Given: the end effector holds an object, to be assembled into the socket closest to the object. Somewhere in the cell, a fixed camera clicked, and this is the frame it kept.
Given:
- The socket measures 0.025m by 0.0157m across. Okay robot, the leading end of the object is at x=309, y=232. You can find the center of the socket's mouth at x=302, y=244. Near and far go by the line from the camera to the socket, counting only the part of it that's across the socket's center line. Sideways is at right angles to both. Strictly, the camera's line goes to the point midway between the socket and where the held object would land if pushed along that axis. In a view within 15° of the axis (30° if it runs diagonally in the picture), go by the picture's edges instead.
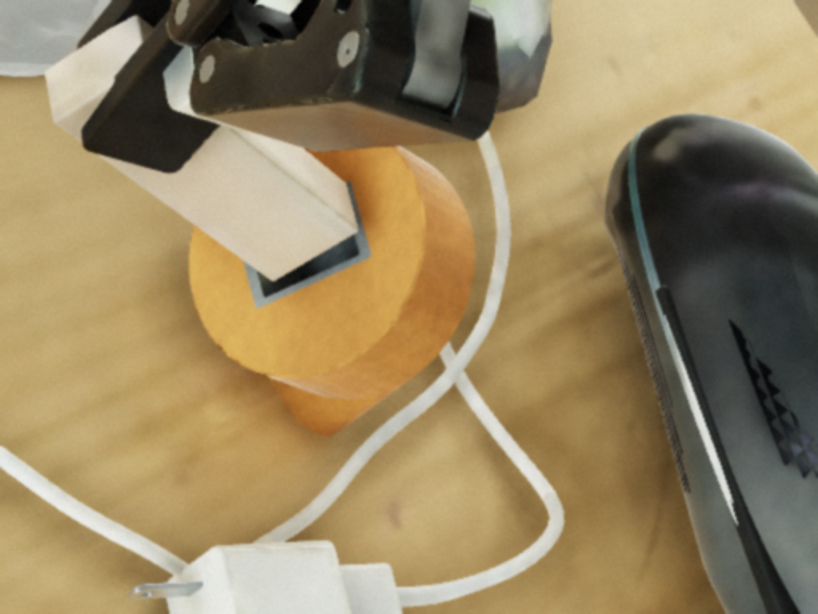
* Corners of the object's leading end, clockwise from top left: x=261, y=233, x=346, y=182, x=360, y=231, x=272, y=283
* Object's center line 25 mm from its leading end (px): x=243, y=181
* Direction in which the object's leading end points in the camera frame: [0.53, 0.41, 0.75]
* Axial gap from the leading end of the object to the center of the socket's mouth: 5.8 mm
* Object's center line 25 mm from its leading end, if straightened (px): x=252, y=204
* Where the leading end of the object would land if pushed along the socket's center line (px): x=322, y=239
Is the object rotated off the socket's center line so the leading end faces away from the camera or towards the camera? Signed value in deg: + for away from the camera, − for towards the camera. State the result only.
-11.9
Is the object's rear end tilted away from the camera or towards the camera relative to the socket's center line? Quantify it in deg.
11.9° away
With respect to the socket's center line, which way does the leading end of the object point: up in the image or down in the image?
Down
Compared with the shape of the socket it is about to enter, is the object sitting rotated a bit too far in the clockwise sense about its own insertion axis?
No
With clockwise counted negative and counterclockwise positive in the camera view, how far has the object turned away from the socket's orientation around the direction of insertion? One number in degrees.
+5.3°
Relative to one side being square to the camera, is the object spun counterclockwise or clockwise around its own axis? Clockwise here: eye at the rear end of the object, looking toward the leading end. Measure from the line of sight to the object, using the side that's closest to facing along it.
Clockwise
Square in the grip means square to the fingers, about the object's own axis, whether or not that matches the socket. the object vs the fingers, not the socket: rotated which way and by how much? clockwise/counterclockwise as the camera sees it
counterclockwise, 6.1°
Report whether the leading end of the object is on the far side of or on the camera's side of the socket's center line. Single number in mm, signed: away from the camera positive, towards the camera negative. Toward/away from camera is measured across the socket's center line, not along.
-3.9
